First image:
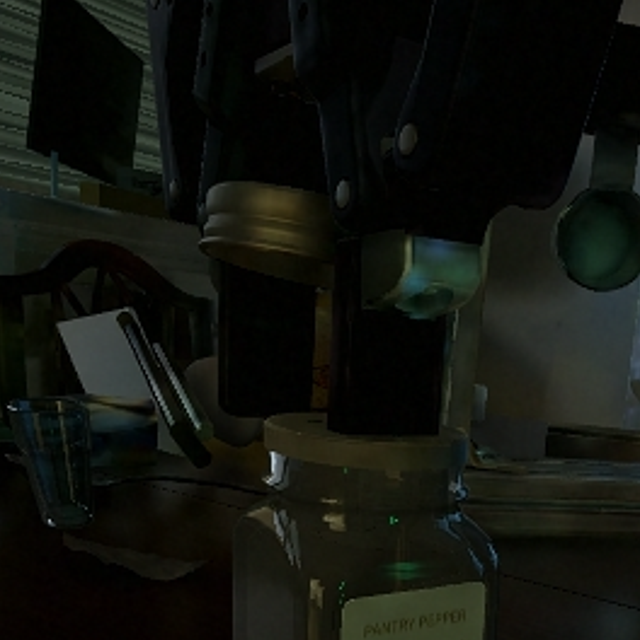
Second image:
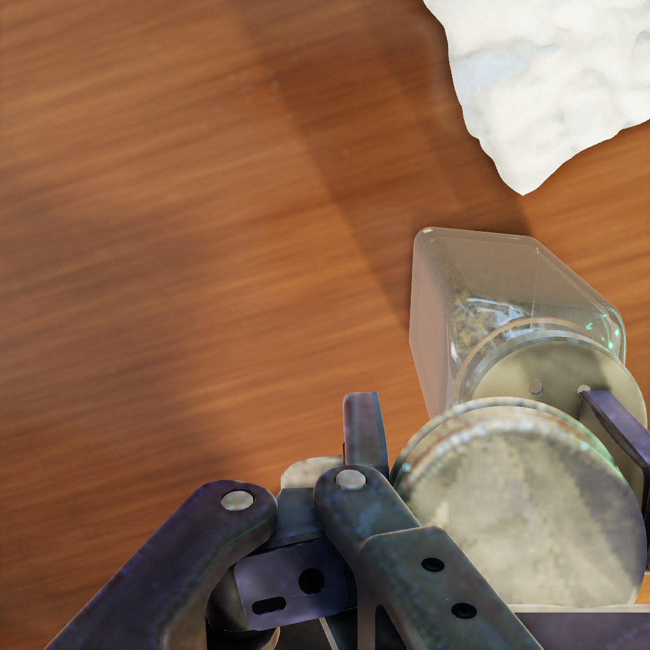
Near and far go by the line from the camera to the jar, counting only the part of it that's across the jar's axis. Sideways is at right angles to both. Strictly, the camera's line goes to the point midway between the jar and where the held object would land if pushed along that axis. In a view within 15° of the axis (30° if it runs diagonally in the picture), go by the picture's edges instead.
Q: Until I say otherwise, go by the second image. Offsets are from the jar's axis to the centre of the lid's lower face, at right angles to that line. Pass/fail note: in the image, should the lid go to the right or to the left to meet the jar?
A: To the right

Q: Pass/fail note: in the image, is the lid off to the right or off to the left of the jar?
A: Off to the left

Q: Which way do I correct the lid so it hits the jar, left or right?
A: right

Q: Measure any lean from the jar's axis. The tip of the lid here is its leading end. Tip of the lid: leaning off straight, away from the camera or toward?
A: Away

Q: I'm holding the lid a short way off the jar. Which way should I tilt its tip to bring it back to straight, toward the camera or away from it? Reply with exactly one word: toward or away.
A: toward
